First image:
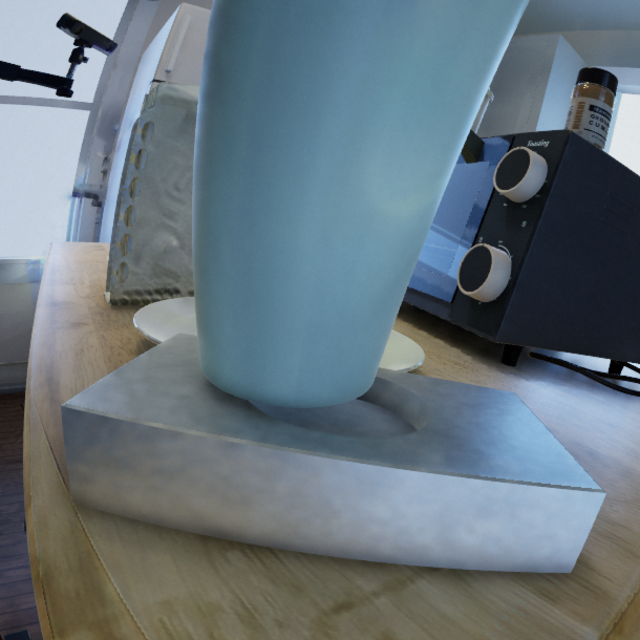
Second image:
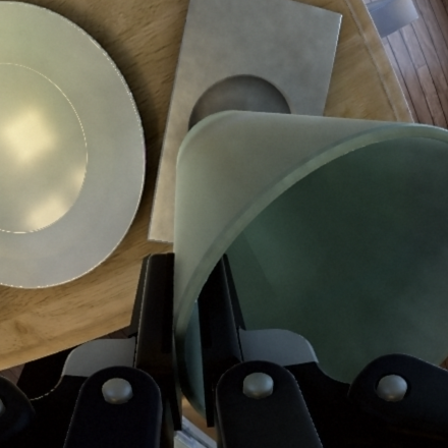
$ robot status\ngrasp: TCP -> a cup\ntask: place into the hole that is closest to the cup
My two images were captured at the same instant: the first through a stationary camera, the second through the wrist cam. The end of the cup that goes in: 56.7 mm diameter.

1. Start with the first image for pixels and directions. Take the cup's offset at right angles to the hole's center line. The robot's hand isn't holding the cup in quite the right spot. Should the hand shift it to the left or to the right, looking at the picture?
It should shift it to the right.

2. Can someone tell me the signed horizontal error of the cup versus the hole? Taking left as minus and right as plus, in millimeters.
-16 mm

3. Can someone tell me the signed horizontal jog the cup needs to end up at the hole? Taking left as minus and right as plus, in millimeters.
+16 mm

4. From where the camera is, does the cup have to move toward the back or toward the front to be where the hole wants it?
front

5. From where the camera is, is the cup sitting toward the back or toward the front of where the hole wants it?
back

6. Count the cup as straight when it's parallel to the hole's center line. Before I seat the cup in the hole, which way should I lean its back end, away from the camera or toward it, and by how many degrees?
Away from the camera, by 6 degrees.

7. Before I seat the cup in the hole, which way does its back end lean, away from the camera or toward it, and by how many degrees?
Toward the camera, by 6 degrees.
